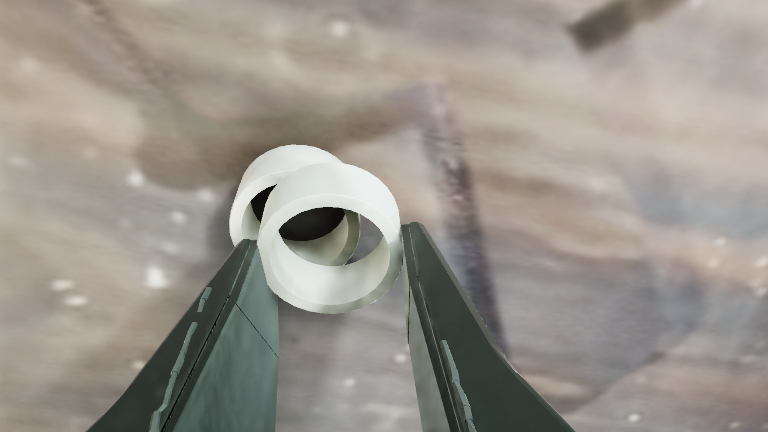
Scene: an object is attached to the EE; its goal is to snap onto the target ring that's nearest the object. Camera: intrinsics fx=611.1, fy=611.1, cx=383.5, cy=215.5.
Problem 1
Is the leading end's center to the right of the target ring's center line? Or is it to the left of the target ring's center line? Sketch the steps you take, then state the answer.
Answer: Leading end at (331, 222), target ring at (295, 229)
Gap along the axis ≈ 2.6 mm
Pushed straight on, it lands at (332, 214)
Its miss has a component of 35.4 px right
Scale that way ≈ 6.25 px/mm
Offset = 35.4 / 6.25 = 5.7 mm
So: Right
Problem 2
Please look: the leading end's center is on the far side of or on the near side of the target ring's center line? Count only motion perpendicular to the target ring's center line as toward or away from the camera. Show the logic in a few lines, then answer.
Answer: Leading end at (331, 222), target ring at (295, 229)
Gap along the axis ≈ 2.6 mm
Pushed straight on, it lands at (332, 214)
Its miss has a component of 19.0 px to the near side
Scale that way ≈ 5.4 px/mm
Offset = 19.0 / 5.4 = 3.5 mm
So: Near side
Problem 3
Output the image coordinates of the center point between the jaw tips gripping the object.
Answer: (326, 223)
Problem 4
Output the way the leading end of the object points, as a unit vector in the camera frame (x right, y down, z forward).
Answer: [-0.04, -0.53, 0.85]
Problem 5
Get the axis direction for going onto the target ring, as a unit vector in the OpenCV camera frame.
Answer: [-0.05, -0.48, 0.87]
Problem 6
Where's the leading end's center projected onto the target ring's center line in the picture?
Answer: (294, 237)
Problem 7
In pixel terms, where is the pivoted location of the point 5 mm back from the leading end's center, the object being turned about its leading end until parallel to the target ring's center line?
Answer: (331, 238)
